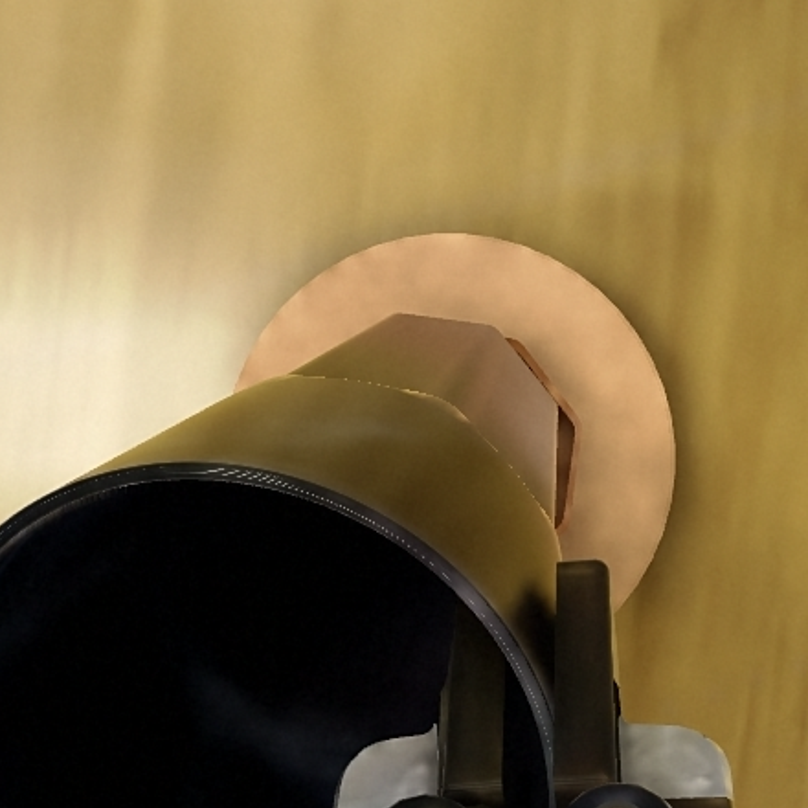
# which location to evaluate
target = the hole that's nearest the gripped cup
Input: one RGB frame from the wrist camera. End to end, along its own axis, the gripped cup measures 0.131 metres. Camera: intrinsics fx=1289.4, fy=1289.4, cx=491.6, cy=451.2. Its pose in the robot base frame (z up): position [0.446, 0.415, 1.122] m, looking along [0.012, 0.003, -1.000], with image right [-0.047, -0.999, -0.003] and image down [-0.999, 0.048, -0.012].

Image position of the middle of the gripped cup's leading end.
[435, 432]

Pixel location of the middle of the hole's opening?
[448, 459]

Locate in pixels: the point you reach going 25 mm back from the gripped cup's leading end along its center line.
[411, 472]

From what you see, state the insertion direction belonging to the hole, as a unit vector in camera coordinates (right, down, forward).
[0.00, 0.01, 1.00]

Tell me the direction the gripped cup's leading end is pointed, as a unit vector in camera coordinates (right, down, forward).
[0.14, -0.32, 0.94]

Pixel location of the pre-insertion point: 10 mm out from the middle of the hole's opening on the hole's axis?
[447, 458]

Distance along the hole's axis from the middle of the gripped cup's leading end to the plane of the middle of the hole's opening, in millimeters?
Can't tell exactly from nearly end-on: probably 4 to 33 mm. A look from the side would settle it.

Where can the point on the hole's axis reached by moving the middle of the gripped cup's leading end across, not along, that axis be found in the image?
[447, 458]

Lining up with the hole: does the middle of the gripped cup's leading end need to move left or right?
Right

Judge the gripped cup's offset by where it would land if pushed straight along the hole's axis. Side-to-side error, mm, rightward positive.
-2.6 mm

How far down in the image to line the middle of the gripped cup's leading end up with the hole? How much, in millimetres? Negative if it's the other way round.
+5.5

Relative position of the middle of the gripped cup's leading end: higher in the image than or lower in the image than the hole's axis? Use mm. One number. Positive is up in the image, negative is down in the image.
+5.5

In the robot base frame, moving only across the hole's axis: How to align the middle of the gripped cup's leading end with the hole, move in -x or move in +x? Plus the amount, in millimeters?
5.6 mm -x

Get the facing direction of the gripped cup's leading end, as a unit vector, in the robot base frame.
[0.33, -0.15, -0.93]

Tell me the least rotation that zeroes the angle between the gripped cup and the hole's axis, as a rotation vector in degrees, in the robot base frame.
[9, 19, 0]

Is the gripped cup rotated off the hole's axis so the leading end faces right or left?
Right

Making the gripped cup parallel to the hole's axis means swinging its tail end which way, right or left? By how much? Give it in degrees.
8° right

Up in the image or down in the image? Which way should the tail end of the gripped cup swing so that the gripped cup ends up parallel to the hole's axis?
Up

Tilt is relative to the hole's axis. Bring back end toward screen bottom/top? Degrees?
Toward screen top, 19°

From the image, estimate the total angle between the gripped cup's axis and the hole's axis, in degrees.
21
